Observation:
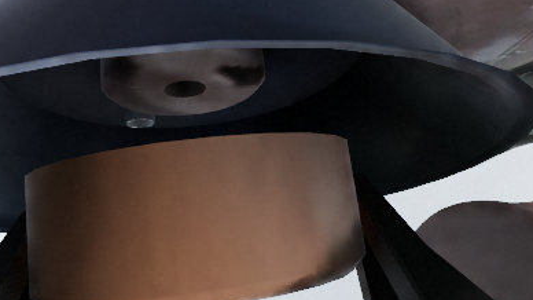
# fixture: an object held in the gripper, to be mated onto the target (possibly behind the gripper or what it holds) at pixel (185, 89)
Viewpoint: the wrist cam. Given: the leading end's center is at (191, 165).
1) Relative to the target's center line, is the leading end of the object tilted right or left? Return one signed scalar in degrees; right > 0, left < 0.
-2
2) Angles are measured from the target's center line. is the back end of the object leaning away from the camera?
yes
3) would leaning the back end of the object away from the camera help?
no
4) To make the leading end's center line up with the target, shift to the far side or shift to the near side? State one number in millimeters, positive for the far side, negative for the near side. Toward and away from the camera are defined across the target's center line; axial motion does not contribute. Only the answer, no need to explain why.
6.8
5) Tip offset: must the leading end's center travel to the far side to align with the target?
yes
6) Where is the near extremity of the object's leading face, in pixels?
(189, 138)
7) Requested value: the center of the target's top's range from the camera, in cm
16.2 cm
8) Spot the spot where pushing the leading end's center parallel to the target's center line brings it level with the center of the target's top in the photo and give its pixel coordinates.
(184, 81)
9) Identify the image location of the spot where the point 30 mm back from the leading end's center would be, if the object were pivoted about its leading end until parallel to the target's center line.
(199, 269)
